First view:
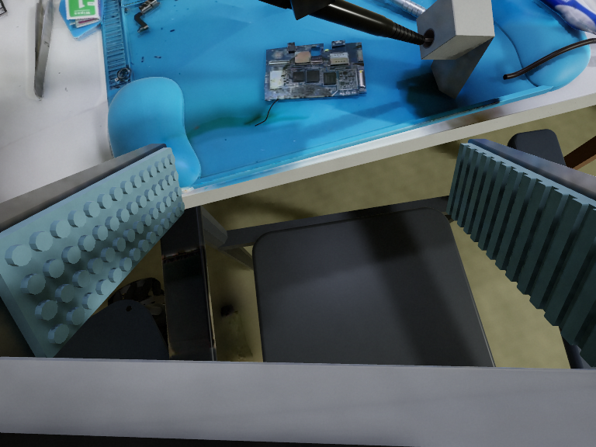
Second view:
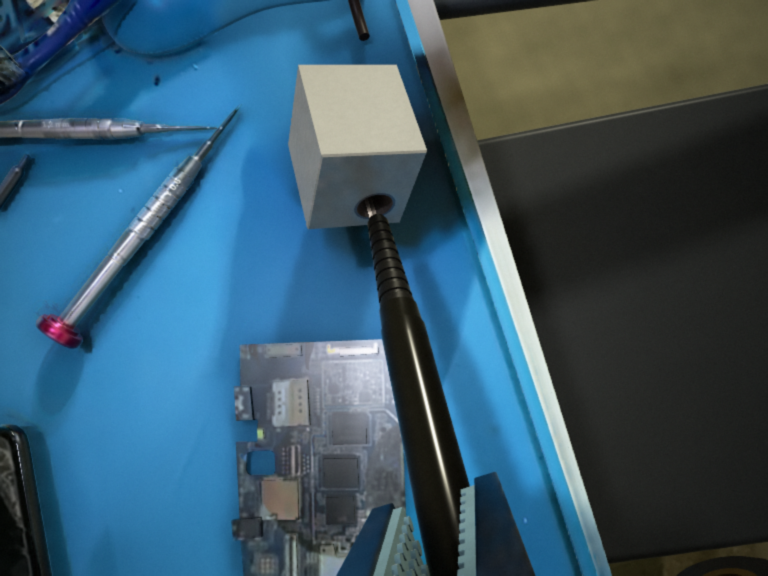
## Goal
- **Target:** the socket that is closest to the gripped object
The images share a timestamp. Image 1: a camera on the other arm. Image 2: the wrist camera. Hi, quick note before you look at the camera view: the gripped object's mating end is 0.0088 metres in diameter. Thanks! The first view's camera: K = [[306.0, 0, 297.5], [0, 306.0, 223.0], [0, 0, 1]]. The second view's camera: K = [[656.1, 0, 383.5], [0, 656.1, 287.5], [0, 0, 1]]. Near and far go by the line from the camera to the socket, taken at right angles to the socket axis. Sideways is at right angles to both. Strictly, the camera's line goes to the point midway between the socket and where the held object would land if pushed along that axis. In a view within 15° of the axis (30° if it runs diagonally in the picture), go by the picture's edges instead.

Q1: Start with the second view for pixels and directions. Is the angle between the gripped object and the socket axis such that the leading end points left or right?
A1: Right

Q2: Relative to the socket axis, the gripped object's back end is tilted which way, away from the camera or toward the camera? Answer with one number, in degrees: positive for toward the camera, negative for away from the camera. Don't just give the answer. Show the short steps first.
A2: If it were straight, the gripped object would be seen about 57° from end-on
It's seen about 44° from end-on
Its back end leans 57 - 44 = 13° toward the camera, so its leading end points away from the camera
Final answer: 13

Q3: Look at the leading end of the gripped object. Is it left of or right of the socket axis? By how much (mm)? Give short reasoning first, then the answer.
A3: Leading end at (376, 219), socket at (374, 206)
Gap along the axis ≈ 3.1 mm
Pushed straight in, it lands at (374, 211)
Its miss has a component of 1.8 px left
Scale that way ≈ 3.24 px/mm
Offset = 1.8 / 3.24 = 0.6 mm
Final answer: 0.6 mm left

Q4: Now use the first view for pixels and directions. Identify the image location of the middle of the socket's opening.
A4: (428, 38)

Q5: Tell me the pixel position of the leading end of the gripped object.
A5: (422, 40)

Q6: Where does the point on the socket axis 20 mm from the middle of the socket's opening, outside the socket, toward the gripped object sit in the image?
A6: (406, 38)

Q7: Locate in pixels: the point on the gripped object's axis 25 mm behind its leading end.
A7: (398, 32)

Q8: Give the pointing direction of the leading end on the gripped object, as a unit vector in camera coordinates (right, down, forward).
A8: [0.87, -0.06, 0.50]

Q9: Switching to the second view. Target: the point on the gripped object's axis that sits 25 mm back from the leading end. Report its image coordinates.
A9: (391, 279)

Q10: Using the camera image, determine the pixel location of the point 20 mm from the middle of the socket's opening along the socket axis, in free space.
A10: (390, 260)

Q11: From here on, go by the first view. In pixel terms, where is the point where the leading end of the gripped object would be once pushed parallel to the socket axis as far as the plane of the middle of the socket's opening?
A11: (425, 41)
